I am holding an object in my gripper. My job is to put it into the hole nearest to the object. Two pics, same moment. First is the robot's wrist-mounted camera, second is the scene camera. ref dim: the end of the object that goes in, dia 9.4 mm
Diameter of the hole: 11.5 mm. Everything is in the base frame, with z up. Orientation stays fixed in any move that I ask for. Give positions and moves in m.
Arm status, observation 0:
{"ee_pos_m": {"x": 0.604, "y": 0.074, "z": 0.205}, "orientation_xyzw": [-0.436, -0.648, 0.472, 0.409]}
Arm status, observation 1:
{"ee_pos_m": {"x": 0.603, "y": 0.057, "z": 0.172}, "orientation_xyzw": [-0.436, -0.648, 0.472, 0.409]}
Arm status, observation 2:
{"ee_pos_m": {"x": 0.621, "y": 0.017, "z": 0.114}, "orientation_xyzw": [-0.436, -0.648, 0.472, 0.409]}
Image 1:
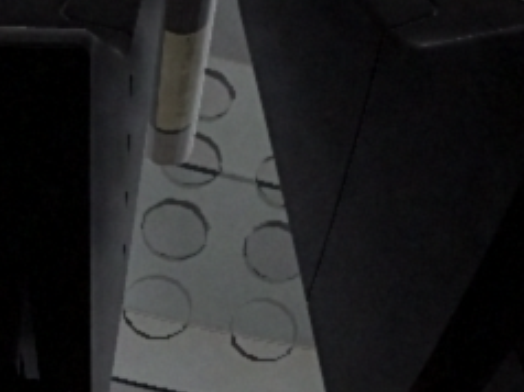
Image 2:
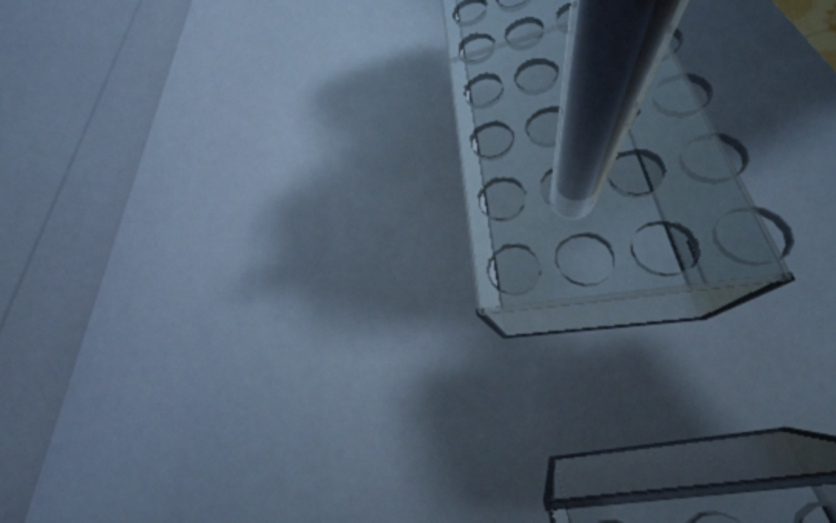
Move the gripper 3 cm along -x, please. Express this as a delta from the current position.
{"x": -0.030, "y": 0.000, "z": 0.000}
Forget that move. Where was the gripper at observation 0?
{"x": 0.604, "y": 0.074, "z": 0.205}
